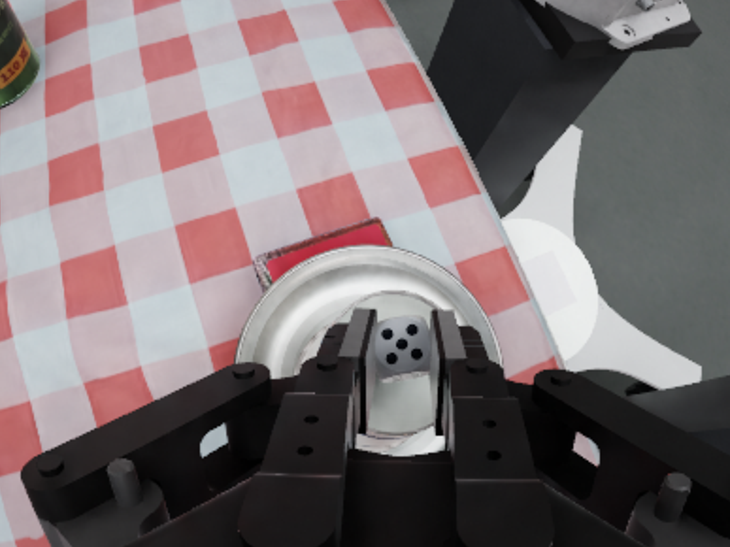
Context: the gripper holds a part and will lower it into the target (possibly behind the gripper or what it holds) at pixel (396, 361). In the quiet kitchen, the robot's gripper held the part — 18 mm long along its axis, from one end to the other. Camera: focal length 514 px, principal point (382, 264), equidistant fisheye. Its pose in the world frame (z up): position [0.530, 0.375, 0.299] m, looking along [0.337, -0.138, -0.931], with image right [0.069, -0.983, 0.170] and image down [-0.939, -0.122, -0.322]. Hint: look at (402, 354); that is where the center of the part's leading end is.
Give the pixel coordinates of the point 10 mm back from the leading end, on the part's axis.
(402, 348)
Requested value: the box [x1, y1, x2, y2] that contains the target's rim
[326, 292, 464, 432]
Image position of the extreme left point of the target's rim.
(324, 359)
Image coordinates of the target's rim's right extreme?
(464, 362)
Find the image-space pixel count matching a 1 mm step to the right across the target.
2.8
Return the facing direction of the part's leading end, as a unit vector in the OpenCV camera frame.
[0.04, 0.34, 0.94]
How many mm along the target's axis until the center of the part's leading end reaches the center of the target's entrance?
Hard to tell from nearly end-on: roughly 1 to 20 mm. A look from the side would settle it.
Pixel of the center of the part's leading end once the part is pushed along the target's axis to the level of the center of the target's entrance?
(394, 360)
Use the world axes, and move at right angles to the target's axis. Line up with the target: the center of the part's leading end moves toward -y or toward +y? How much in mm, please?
0.8 mm -y
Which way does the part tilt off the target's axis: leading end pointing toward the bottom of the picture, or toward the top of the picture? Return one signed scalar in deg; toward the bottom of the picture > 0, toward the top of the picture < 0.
+1
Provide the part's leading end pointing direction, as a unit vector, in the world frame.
[0.00, -0.21, -0.98]
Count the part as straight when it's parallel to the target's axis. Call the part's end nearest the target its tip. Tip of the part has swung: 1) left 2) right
2
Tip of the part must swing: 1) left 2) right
1
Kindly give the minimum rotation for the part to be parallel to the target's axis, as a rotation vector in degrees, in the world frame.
[12, 0, 0]
